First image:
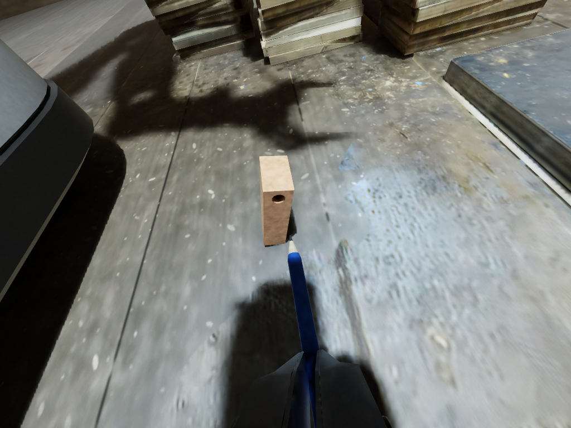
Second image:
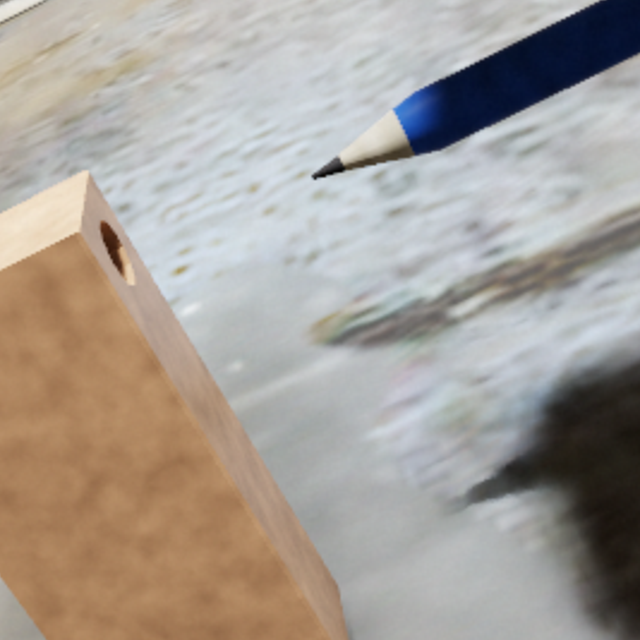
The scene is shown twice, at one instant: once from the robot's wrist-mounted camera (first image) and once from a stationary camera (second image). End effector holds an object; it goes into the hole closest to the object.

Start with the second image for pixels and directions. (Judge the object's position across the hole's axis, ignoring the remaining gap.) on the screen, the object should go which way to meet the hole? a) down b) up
b

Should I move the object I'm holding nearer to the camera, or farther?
I should move it nearer.

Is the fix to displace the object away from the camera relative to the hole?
No

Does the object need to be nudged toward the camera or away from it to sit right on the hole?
Toward it
